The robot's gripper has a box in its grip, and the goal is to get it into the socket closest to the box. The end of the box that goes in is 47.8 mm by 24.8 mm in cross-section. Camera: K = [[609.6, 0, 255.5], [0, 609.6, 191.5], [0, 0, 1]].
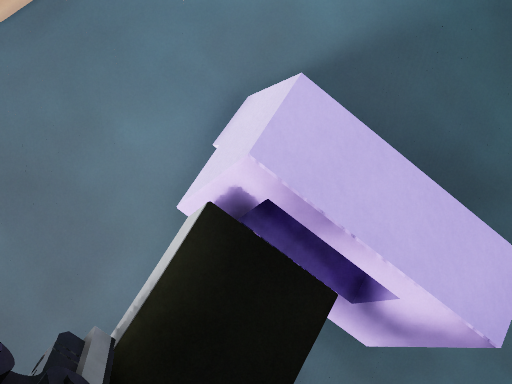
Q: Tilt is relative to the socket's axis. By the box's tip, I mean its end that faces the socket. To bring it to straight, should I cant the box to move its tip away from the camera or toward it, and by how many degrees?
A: Tip away from the camera, 3°
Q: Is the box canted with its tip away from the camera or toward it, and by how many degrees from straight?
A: Tip toward the camera, 3°
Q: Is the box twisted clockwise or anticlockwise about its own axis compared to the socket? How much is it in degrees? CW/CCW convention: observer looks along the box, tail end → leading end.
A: 1° clockwise
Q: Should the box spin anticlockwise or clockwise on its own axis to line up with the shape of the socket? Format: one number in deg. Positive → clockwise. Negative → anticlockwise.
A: -1
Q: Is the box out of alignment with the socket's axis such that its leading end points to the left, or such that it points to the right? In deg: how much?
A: 0°
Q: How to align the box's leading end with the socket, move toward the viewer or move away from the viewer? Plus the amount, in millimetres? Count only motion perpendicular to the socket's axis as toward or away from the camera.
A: 1.1 mm away
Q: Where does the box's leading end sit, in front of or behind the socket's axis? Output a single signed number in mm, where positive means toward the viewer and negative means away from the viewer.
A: +1.1
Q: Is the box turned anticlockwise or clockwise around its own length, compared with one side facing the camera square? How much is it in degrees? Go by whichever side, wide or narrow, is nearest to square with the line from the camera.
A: 17° clockwise
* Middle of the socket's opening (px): (313, 256)
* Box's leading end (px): (259, 252)
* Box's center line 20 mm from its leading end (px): (225, 308)
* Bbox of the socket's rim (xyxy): [233, 198, 400, 303]
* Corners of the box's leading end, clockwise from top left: (185, 212), (209, 199), (339, 294), (301, 296)
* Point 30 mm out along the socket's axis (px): (266, 341)
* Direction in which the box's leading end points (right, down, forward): [0.50, -0.79, 0.36]
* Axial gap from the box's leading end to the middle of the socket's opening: 8.2 mm
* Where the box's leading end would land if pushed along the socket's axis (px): (272, 230)
